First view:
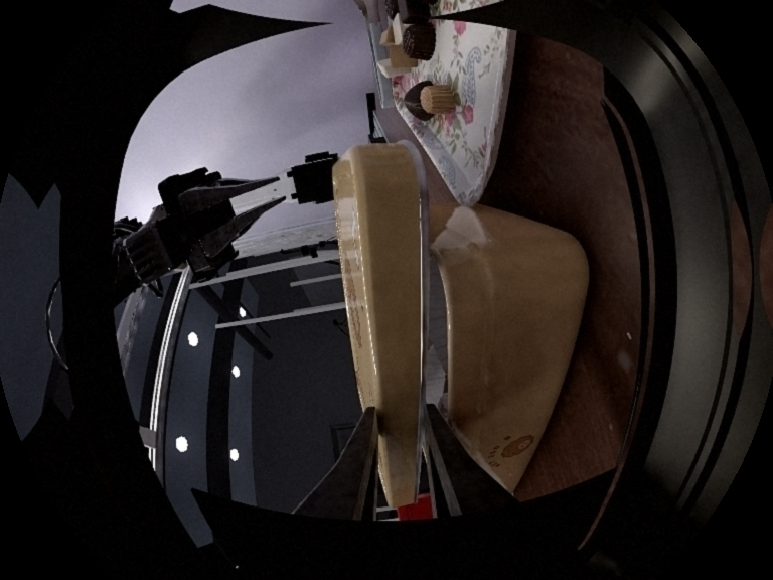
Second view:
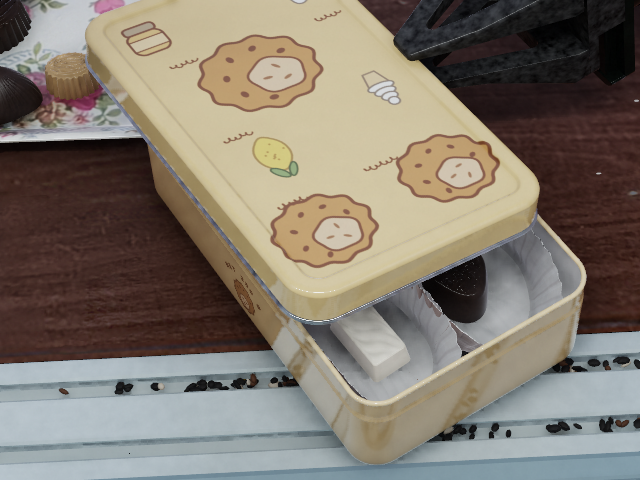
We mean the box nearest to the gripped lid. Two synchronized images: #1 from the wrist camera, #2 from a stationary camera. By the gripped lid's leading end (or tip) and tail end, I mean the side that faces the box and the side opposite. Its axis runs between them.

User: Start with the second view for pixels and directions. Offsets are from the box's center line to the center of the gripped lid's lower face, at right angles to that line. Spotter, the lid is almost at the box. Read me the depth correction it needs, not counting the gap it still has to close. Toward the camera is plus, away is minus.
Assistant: +20.7 mm
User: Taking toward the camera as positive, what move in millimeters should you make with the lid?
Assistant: 20.7 mm
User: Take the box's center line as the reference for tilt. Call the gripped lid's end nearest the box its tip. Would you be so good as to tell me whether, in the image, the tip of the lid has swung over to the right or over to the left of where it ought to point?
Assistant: It has swung 3° over to the left.
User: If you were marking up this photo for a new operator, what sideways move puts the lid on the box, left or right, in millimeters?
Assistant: Right, 22.1 mm
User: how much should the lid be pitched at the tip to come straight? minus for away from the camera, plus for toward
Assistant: -8°
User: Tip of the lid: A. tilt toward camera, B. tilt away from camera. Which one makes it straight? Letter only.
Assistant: B
